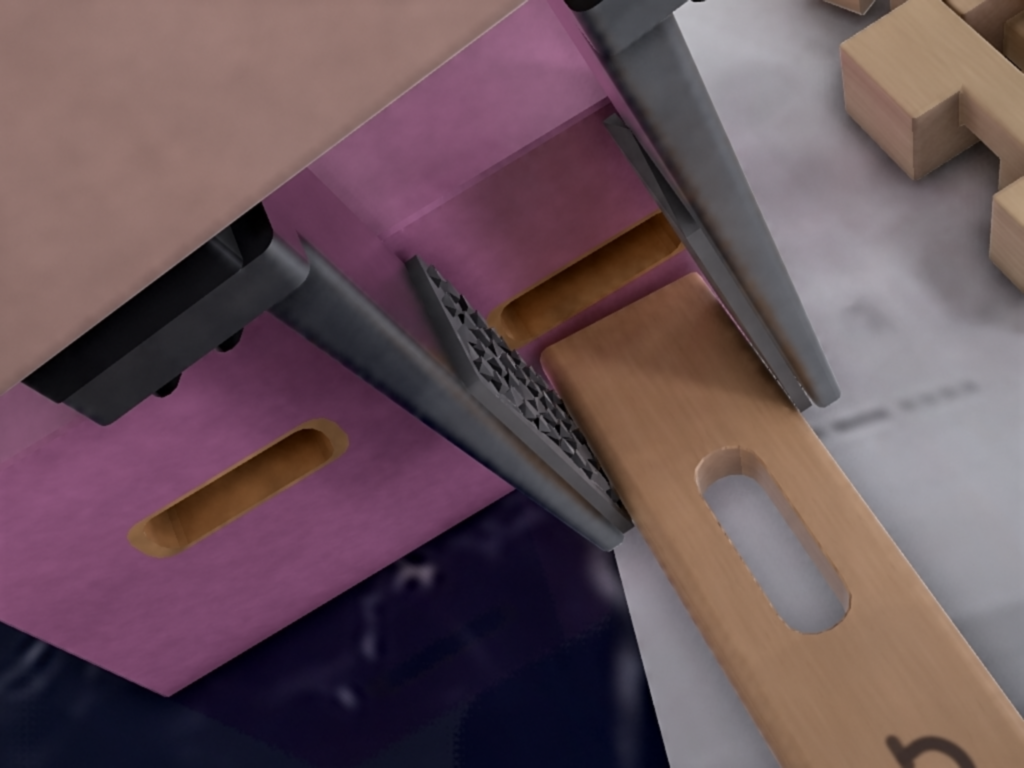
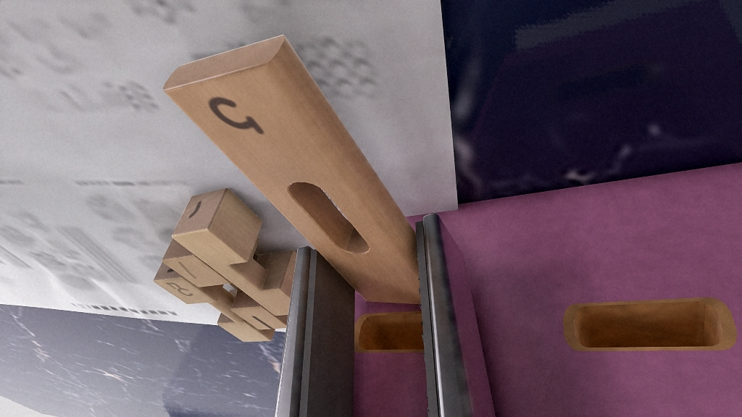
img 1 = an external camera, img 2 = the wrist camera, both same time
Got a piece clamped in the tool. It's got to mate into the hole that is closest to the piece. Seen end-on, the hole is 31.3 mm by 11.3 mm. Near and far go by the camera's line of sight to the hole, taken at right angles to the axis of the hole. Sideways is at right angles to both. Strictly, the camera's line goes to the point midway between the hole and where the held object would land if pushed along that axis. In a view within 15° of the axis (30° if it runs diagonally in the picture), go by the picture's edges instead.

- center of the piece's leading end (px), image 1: (622, 323)
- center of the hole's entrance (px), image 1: (592, 277)
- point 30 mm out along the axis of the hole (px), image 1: (691, 425)
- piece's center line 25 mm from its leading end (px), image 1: (699, 441)
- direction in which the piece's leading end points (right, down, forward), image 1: [-0.42, -0.73, 0.54]
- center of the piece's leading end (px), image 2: (405, 290)
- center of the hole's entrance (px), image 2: (405, 331)
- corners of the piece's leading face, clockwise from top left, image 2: (369, 277), (451, 279), (446, 306), (361, 301)
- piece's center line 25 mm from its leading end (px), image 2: (371, 249)
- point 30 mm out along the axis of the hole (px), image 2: (360, 281)
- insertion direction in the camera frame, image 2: [0.43, 0.60, 0.67]
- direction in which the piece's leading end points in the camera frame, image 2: [0.43, 0.59, 0.69]
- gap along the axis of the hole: 2.1 mm
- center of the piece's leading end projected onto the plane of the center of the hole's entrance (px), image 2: (407, 294)
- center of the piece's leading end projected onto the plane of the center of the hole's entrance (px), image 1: (615, 314)
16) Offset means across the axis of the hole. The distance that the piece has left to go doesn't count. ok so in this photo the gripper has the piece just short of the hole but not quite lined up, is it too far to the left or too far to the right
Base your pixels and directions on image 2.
too far to the right
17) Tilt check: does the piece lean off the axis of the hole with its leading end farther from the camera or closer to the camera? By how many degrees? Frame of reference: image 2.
1° farther
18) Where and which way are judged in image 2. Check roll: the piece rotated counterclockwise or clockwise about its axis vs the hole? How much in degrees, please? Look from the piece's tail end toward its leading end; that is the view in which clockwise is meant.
6° clockwise
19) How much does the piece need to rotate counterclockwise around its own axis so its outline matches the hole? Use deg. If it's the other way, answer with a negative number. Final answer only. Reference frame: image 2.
+6
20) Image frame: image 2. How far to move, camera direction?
9.9 mm toward the camera.
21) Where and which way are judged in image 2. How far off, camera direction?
9.9 mm too far from the camera.
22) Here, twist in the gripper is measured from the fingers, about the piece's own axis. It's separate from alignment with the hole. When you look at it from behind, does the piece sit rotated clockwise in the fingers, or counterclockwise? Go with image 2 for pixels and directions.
clockwise
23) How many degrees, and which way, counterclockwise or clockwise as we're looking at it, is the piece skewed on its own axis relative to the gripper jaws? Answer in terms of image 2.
14 degrees clockwise
